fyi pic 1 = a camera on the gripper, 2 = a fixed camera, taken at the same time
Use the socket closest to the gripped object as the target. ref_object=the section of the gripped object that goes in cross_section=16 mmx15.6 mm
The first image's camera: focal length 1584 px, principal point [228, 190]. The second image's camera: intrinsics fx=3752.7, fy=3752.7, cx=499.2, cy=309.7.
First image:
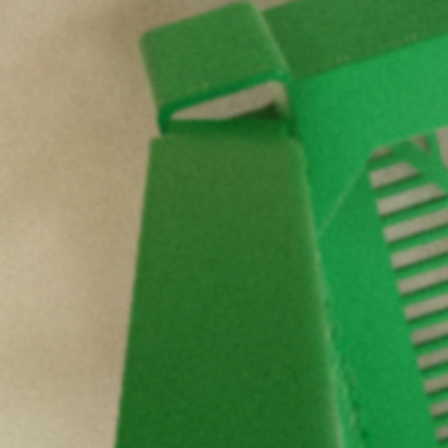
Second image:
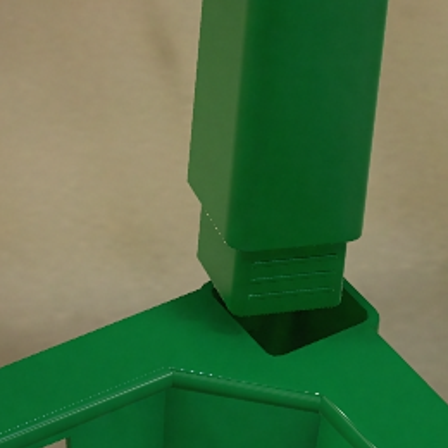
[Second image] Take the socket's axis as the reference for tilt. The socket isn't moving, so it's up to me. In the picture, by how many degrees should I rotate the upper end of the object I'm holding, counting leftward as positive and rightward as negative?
2°

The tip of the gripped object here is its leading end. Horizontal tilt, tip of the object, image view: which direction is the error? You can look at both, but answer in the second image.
Left

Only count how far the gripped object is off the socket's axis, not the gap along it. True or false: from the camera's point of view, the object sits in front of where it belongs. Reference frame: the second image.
False

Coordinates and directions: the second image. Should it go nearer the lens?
Yes

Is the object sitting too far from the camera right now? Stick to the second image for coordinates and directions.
Yes

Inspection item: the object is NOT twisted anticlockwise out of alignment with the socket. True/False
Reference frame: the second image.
True

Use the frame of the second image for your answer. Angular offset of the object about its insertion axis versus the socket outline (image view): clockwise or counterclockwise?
clockwise

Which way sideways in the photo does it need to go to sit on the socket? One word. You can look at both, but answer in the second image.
right

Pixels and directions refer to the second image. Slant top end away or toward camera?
toward

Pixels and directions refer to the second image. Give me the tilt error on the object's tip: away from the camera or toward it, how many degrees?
Toward the camera, 10°
